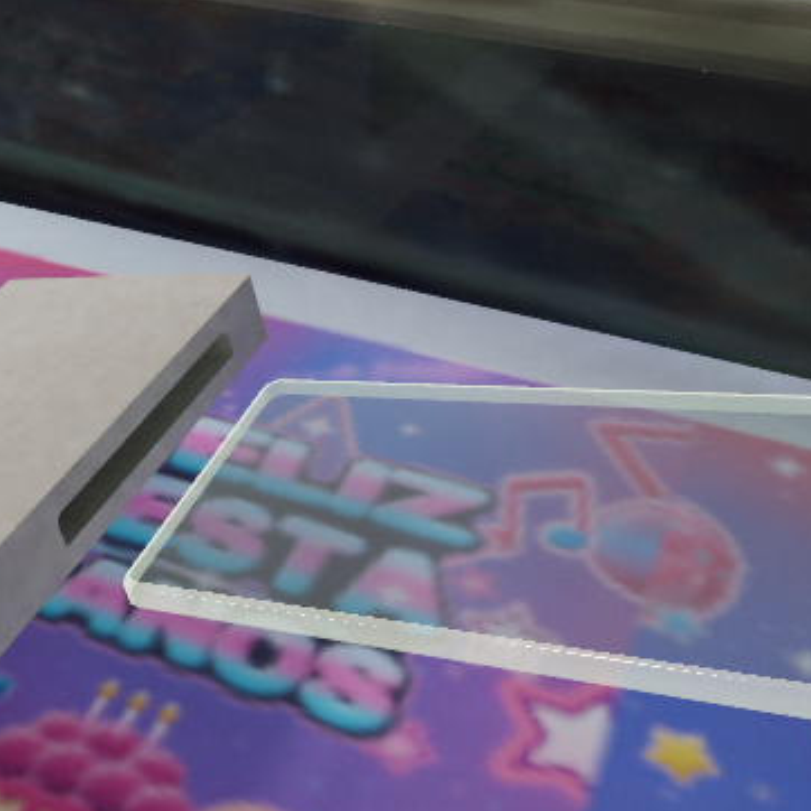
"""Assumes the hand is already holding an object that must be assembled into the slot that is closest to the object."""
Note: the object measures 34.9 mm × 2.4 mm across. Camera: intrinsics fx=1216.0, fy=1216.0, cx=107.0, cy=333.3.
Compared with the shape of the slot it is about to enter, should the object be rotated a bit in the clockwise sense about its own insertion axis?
Yes

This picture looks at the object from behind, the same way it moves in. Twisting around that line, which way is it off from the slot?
Counterclockwise.

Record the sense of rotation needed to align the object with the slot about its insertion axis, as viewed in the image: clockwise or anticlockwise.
clockwise

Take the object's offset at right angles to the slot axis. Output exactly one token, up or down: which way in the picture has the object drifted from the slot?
down
